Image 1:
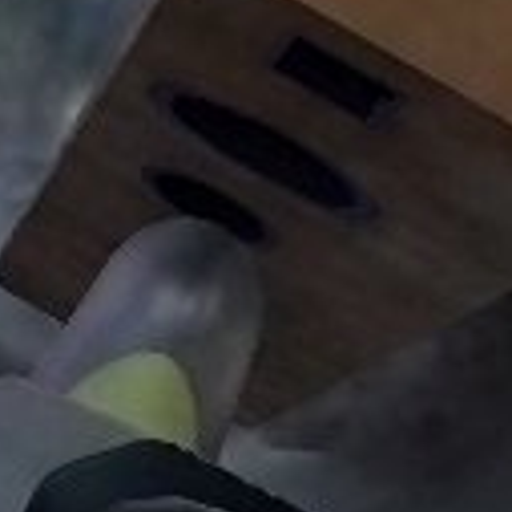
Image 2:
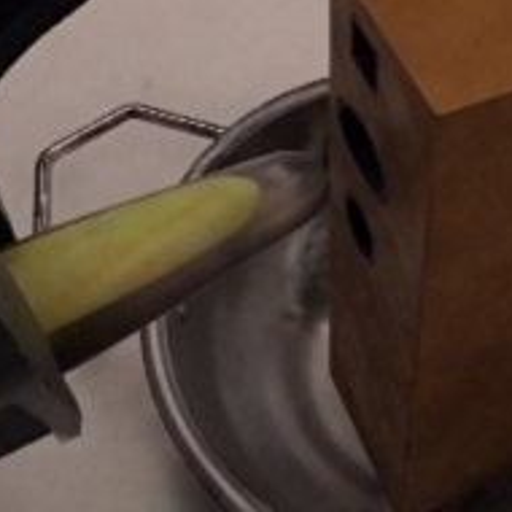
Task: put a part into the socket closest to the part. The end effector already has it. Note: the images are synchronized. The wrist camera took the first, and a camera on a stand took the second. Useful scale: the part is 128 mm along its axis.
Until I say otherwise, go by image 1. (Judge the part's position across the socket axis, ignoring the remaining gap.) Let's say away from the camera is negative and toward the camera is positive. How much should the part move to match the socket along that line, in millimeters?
+2.1 mm
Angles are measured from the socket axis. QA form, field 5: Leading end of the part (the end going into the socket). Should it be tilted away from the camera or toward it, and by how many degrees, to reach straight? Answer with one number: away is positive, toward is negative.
6°
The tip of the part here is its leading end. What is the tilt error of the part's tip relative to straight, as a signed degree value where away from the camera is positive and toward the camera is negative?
-6°
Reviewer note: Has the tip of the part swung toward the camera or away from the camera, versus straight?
The tip has swung 6° toward the camera.
